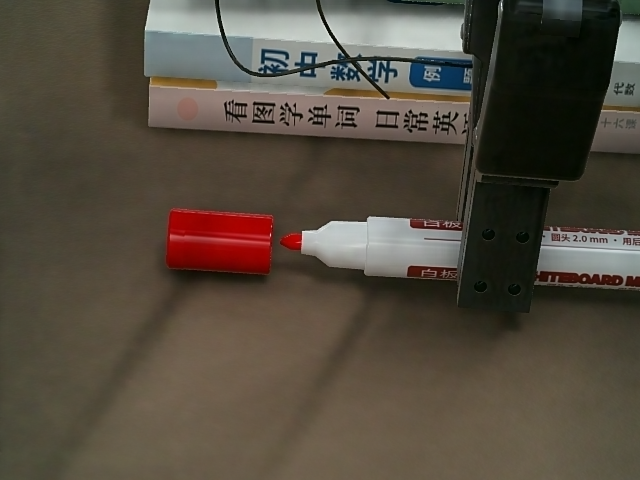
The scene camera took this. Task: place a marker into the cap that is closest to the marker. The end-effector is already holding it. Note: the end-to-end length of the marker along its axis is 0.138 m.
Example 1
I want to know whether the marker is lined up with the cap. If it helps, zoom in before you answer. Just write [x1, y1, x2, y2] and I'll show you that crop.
[210, 180, 380, 350]
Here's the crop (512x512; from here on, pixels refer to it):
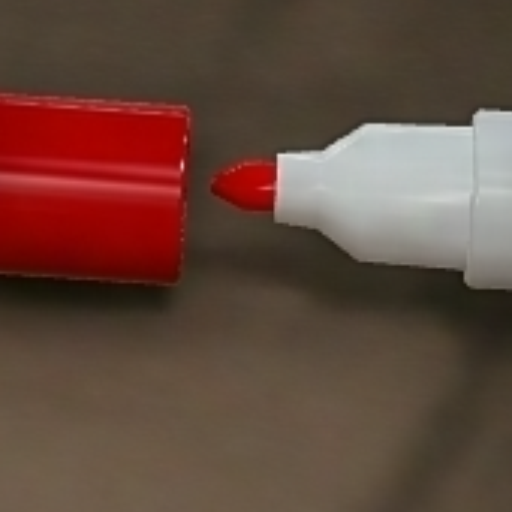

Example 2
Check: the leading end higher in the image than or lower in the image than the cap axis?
Higher

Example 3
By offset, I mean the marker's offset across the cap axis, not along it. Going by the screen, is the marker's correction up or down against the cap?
The correction is down on the screen.

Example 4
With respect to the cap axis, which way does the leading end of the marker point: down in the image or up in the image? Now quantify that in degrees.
1 degree down
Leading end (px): [212, 184]
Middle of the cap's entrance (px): [185, 196]
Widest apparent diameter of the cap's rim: 147 px
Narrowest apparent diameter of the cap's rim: 1 px
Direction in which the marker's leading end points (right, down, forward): [-1.00, -0.05, -0.01]
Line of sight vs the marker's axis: 89 degrees
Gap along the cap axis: 2.4 mm
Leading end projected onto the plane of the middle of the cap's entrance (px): [185, 182]
